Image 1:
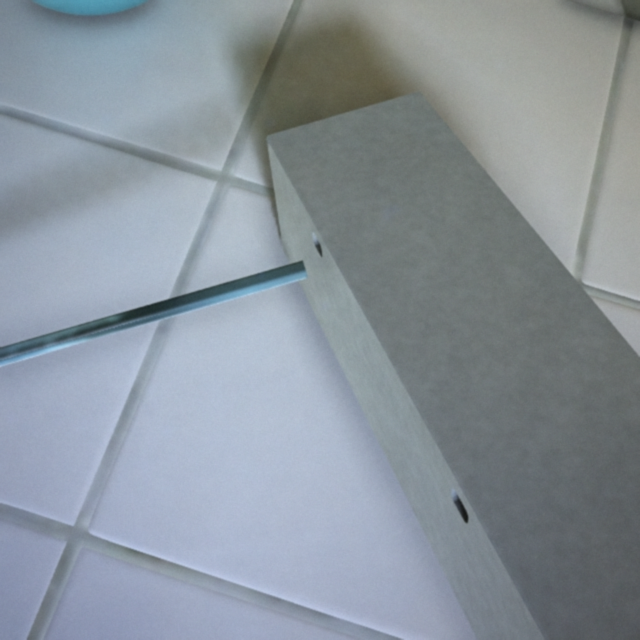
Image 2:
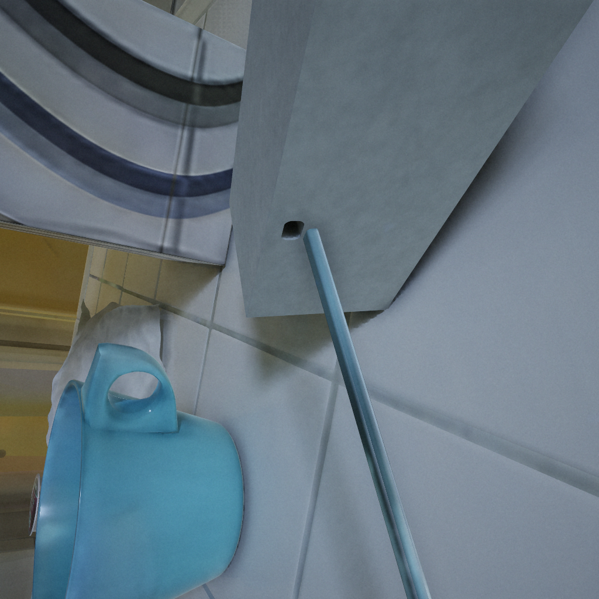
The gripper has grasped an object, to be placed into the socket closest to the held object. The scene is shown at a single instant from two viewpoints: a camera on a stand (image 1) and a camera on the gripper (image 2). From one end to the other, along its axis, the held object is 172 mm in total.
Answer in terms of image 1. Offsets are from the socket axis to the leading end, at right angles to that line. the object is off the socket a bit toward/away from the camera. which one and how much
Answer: toward, 1.4 mm
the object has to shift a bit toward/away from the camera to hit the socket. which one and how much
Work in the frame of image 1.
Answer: away, 1.4 mm
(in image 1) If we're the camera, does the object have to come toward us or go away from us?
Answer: away from us
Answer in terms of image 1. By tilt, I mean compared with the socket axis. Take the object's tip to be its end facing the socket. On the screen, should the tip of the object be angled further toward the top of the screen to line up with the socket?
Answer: Yes
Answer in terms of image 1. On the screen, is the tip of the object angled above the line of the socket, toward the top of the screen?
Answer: No
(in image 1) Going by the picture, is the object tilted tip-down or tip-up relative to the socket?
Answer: tip-down
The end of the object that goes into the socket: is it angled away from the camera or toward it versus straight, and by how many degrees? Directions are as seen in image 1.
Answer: Toward the camera, 9°
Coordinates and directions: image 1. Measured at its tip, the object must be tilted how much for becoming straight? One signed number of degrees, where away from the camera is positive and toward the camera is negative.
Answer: +9°
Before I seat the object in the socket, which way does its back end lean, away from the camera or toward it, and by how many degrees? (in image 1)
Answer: Away from the camera, by 9 degrees.
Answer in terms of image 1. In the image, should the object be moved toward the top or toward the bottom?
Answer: Top
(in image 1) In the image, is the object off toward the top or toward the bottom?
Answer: Bottom
